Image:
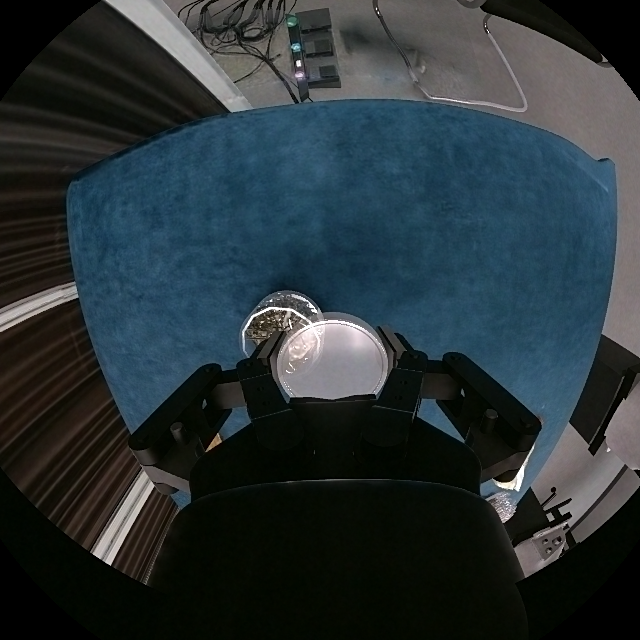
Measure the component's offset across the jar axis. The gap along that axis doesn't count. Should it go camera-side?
No.

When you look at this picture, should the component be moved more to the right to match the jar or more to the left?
left
